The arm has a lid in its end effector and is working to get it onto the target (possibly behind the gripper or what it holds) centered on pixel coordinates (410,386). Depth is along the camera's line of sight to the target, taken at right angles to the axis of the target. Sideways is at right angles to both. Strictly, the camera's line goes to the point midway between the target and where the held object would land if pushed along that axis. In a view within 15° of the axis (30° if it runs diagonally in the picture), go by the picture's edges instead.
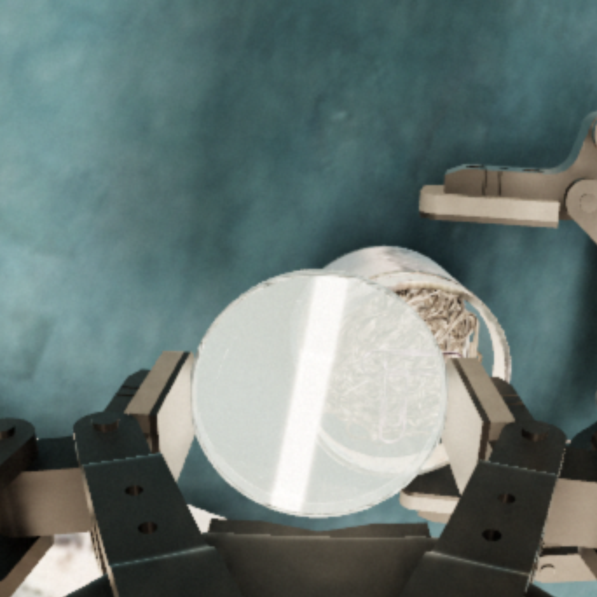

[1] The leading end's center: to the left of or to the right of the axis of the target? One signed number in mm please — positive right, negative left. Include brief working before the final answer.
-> Leading end at (319, 393), target at (410, 386)
Gap along the axis ≈ 6.6 mm
Pushed straight on, it lands at (315, 381)
Its miss has a component of 84.7 px left
Scale that way ≈ 3.9 px/mm
Offset = 84.7 / 3.9 = 21.7 mm
=> -21.7
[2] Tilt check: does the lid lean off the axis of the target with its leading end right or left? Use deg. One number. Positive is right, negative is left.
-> 4
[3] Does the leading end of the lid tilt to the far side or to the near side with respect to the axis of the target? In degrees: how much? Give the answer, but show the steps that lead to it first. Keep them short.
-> Leading end at (319, 393)
10 mm back along its center line: (318, 407)
If it were straight, that would be at (324, 412)
The difference has a component of 6.5 px to the near side
At about 3.81 px/mm, that's 6.5 / 3.81 = 1.7 mm
Its tail end leans asin(1.7 / 10) = 10° that way, so its leading end points to the far side
=> 10 deg to the far side
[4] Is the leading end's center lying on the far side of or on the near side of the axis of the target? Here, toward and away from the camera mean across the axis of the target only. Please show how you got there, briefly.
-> Leading end at (319, 393), target at (410, 386)
Gap along the axis ≈ 6.6 mm
Pushed straight on, it lands at (315, 381)
Its miss has a component of 42.1 px to the near side
Scale that way ≈ 3.42 px/mm
Offset = 42.1 / 3.42 = 12.3 mm
=> near side
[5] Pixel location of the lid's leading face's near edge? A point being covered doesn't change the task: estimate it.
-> (268, 278)
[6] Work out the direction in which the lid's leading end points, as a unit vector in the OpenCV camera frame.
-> [0.02, -0.12, 0.99]
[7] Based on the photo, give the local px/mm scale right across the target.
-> 3.8
